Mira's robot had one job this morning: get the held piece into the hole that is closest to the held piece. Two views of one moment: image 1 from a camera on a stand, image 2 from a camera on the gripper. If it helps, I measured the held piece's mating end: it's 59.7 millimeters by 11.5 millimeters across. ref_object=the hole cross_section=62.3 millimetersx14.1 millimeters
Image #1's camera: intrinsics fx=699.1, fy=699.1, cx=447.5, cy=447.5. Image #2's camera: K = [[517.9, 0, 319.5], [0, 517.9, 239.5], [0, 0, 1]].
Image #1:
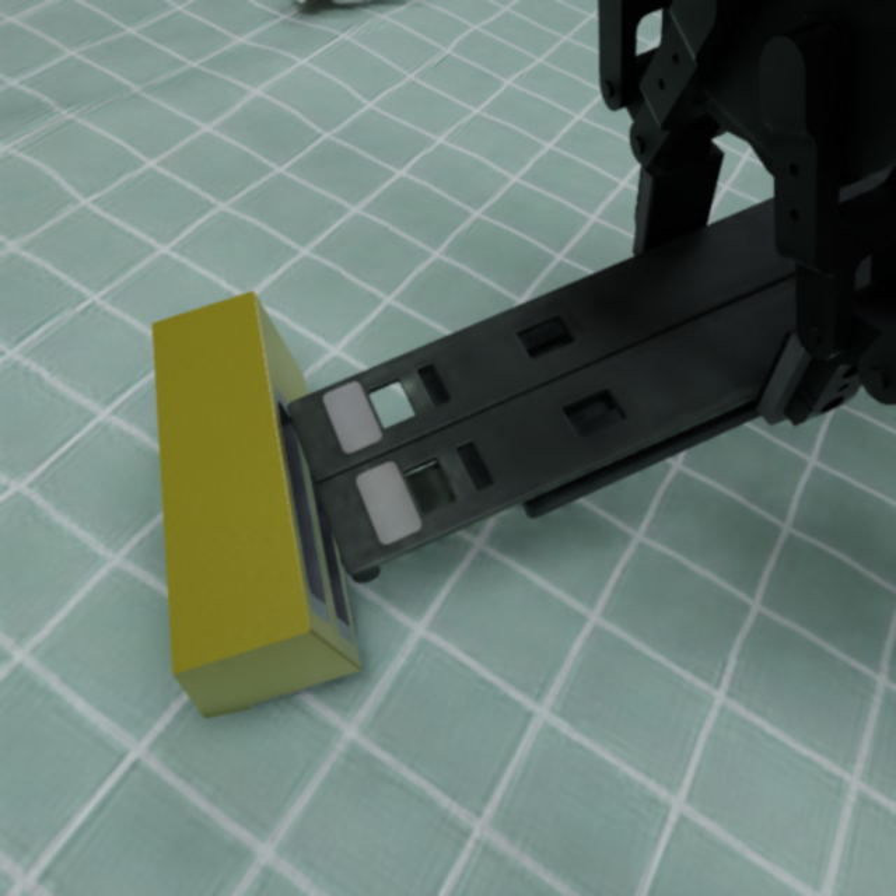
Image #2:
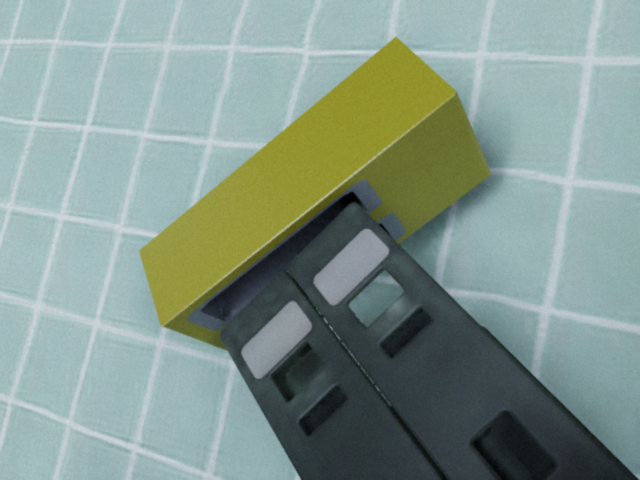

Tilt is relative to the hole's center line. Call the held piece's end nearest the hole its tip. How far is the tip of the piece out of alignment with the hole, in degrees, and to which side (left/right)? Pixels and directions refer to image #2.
8 degrees, left
